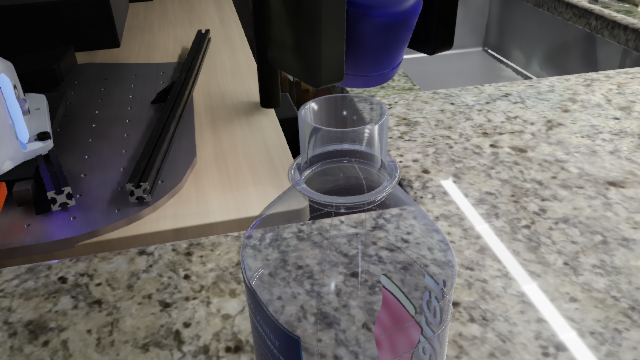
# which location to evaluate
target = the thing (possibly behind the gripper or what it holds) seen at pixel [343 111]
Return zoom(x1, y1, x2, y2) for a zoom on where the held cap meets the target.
zoom(250, 0, 460, 210)
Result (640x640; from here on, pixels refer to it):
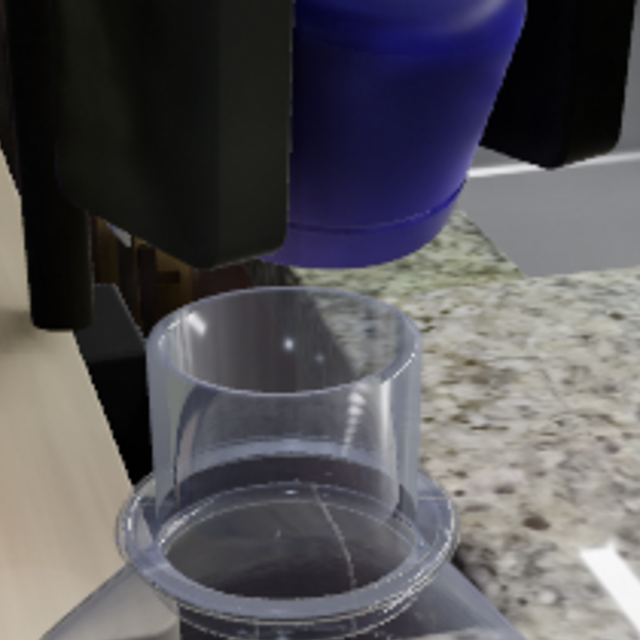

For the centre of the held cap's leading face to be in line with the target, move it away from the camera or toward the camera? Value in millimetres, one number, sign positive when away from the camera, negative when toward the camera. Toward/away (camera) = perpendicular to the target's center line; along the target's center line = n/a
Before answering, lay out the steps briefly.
Bottom at (283, 151), target at (283, 339)
Gap along the axis ≈ 17.4 mm
Pushed straight on, it lands at (285, 337)
Its miss has a component of 1.5 px away from the camera
Scale that way ≈ 4.53 px/mm
Offset = 1.5 / 4.53 = 0.3 mm
So: -0.3

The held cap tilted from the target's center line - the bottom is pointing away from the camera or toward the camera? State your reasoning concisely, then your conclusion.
If it were straight, the held cap would be seen about 72° from end-on
It's seen about 55° from end-on
Its back end leans 72 - 55 = 17° toward the camera, so its bottom points away from the camera
So: Away

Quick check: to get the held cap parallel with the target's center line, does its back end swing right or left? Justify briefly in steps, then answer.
Bottom at (283, 151)
10 mm back along its center line: (313, 52)
If it were straight, that would be at (282, 34)
The difference has a component of 30.1 px right
At about 12.18 px/mm, that's 30.1 / 12.18 = 2.5 mm
Its back end leans asin(2.5 / 10) = 14° that way, so its bottom points left
So: Left

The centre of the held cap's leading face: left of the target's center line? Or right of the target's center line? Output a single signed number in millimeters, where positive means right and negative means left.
0.2

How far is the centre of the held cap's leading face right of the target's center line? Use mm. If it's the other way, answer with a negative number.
0.2

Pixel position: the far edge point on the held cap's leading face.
(295, 53)
